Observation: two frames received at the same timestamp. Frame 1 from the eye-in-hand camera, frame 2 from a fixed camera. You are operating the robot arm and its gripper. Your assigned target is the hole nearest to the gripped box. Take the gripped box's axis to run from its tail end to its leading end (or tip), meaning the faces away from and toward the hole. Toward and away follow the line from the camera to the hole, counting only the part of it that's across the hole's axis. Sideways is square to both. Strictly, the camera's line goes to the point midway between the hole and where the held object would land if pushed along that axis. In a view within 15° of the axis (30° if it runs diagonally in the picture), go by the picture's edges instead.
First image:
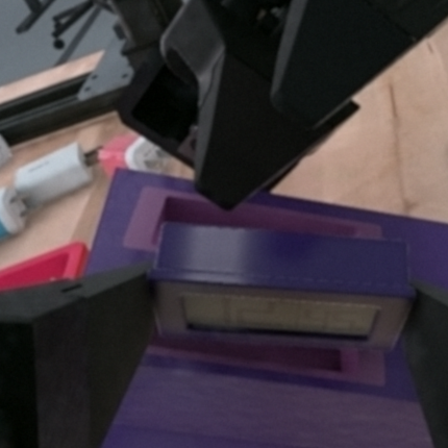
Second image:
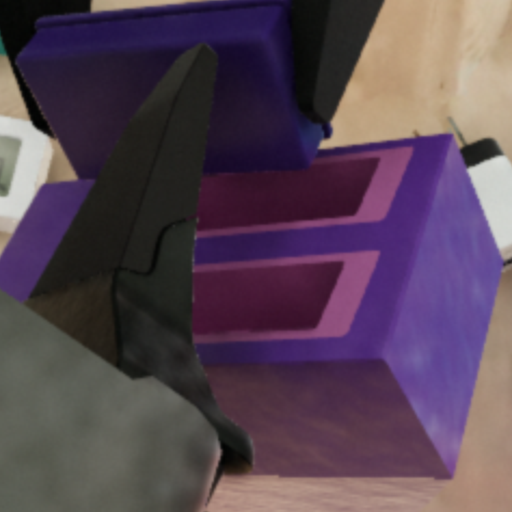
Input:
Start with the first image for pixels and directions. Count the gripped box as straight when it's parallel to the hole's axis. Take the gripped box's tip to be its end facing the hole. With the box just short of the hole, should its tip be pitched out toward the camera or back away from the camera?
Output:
Out toward the camera

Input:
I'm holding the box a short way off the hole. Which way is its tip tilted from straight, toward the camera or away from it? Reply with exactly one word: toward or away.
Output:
away

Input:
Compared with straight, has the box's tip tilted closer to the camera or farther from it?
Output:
Farther from the camera.

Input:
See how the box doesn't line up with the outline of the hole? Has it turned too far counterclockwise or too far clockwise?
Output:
counterclockwise

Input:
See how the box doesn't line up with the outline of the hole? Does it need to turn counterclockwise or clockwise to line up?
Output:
clockwise

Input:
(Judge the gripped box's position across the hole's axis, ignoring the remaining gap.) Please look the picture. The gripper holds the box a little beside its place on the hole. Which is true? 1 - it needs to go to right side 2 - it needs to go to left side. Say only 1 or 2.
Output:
2

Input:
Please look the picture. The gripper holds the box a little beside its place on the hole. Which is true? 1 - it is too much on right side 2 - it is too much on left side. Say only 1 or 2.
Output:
1

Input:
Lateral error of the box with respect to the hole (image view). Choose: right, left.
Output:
Right

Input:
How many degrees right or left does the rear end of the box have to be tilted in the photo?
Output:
5° right.

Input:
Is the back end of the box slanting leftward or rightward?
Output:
It slants leftward.

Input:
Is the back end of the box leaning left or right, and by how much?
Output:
Left, 5°

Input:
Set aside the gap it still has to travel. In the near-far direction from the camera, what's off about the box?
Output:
It's too near the camera.

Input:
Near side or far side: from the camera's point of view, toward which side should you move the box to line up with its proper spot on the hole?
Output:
Far side
